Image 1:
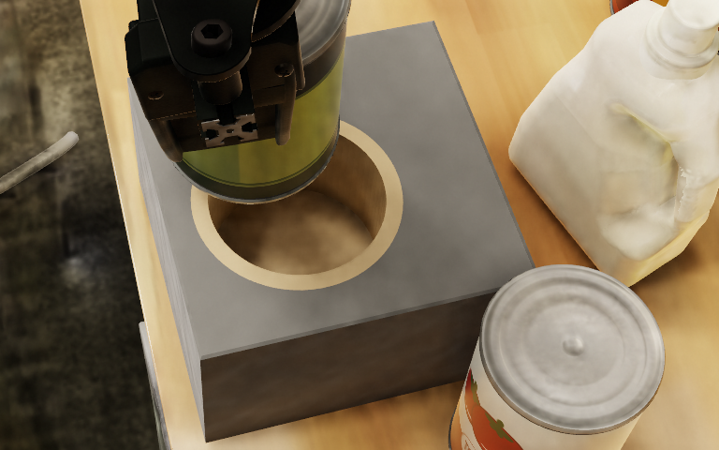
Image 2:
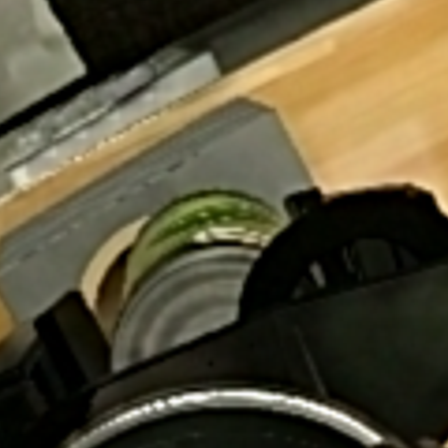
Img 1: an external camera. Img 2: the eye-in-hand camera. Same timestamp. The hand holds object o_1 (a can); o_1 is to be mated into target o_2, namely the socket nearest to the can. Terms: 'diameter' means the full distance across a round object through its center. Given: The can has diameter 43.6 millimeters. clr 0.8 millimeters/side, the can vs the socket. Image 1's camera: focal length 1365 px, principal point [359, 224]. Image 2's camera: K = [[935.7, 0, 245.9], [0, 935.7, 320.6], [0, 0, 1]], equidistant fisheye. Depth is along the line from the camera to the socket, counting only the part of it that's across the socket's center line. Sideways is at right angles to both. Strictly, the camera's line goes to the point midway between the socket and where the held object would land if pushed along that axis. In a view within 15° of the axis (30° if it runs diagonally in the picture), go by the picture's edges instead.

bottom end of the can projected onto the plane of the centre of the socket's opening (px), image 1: [250, 163]
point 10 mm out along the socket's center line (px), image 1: [298, 175]
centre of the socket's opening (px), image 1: [297, 197]
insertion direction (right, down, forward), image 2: [-0.20, -0.30, 0.93]
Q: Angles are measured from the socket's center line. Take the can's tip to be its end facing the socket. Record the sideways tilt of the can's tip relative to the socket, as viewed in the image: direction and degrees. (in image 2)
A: Right, 7°
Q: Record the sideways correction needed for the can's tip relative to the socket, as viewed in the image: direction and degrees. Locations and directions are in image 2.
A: Left, 7°
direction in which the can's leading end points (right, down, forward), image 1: [-0.06, 0.41, 0.91]
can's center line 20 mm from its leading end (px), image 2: [219, 298]
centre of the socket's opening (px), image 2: [179, 311]
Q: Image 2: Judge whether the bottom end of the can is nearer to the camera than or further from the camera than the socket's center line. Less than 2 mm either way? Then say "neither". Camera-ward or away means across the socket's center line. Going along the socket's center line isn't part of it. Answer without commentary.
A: nearer
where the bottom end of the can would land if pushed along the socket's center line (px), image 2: [205, 258]
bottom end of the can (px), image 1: [251, 125]
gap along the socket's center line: 16.3 mm
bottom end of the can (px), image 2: [215, 274]
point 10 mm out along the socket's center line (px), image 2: [184, 322]
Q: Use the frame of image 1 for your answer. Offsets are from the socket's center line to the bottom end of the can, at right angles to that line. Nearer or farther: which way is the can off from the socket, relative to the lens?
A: Farther
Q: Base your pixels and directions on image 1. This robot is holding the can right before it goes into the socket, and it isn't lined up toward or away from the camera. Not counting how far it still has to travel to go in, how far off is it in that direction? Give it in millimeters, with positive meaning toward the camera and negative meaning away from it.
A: -10.0 mm
